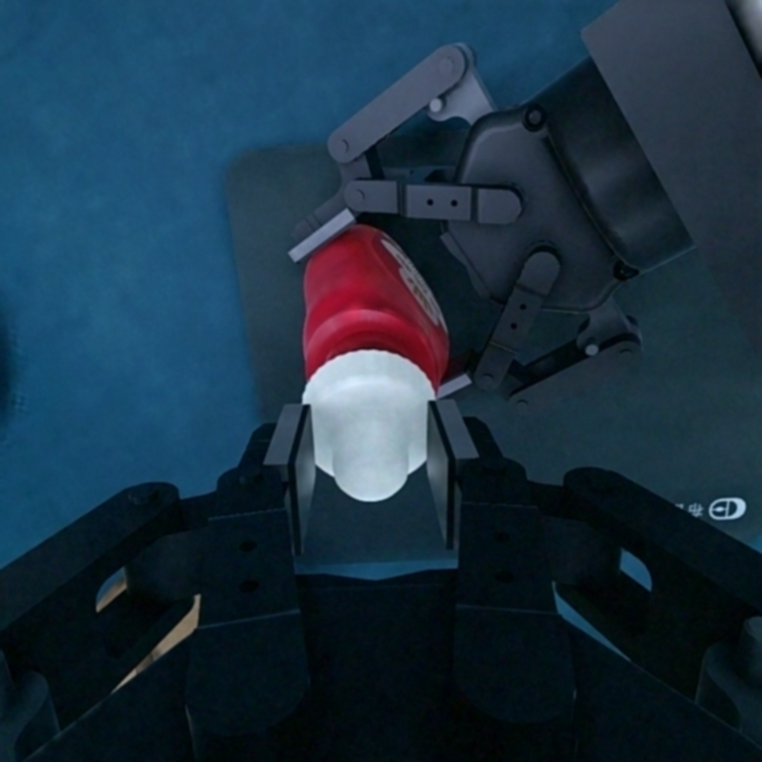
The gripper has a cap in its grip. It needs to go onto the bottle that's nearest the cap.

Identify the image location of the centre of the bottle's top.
[368, 388]
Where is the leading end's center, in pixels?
[369, 406]
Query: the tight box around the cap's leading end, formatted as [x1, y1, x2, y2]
[302, 349, 435, 457]
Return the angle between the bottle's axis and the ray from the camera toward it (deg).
20
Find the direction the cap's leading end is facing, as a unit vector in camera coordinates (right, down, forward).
[-0.03, -0.55, 0.83]
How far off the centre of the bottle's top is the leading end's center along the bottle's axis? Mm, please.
8.3 mm
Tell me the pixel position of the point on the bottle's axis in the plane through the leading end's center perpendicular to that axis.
[367, 398]
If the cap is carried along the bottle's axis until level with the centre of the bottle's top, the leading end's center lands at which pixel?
[370, 396]
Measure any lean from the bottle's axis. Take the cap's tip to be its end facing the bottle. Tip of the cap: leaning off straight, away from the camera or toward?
Toward
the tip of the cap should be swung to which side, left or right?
right
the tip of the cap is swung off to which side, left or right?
left
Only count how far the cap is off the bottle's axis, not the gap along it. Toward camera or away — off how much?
2.4 mm away from the camera.
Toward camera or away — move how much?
2.4 mm toward the camera.
